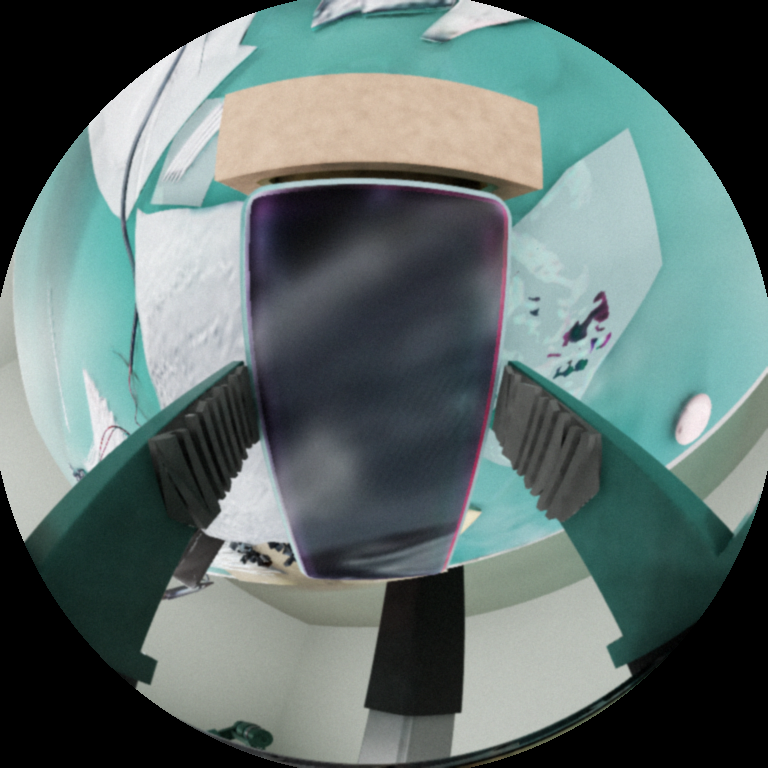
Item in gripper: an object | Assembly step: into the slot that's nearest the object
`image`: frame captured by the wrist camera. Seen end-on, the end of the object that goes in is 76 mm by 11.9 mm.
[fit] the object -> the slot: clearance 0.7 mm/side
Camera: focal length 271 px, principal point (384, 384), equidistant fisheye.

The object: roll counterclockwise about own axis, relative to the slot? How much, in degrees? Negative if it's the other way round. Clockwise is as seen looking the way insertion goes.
-1
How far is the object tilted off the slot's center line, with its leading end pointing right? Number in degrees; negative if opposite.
0
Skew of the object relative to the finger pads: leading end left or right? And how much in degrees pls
0°
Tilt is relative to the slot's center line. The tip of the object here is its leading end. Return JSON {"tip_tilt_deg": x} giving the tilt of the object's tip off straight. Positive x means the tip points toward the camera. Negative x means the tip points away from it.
{"tip_tilt_deg": -5}
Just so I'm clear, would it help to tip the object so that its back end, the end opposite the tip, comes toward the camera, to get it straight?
No
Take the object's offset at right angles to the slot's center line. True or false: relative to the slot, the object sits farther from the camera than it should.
False
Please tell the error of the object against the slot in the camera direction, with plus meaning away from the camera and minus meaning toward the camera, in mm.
-21.3 mm
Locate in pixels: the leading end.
(379, 182)
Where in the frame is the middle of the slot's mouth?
(379, 176)
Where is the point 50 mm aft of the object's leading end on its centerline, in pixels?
(376, 356)
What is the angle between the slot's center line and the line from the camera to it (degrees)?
72°
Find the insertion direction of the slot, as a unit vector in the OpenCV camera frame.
[0.02, -0.90, -0.44]
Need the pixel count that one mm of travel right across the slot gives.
2.9
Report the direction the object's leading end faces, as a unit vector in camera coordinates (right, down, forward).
[0.02, -0.93, -0.36]
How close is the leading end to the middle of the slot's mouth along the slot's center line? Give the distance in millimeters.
9.0 mm
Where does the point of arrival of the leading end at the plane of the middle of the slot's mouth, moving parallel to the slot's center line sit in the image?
(380, 155)
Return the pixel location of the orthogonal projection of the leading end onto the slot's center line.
(379, 199)
